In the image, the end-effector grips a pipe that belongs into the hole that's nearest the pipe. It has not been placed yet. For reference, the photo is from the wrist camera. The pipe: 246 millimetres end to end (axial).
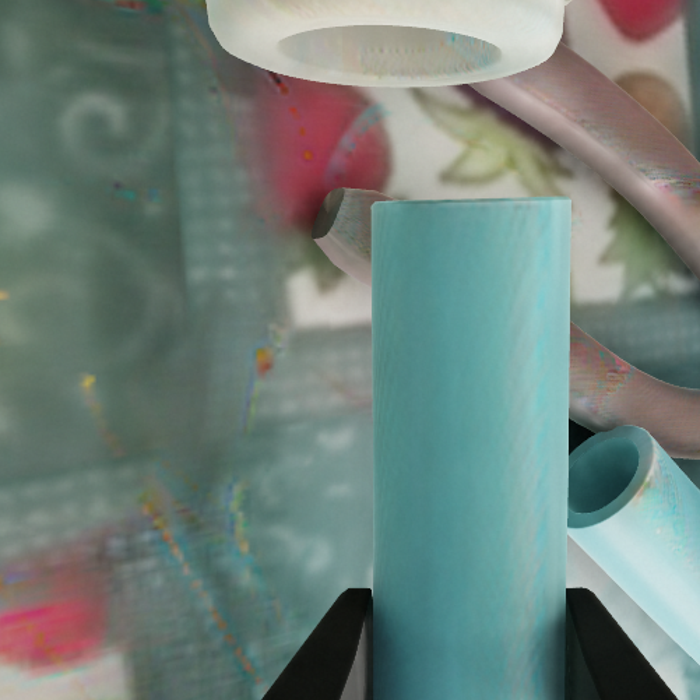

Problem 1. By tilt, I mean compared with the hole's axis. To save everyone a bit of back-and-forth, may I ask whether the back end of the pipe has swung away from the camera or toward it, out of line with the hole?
Away
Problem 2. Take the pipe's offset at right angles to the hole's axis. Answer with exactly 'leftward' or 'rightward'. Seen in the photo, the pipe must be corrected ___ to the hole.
leftward
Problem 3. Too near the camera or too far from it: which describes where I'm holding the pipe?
Too far from it.
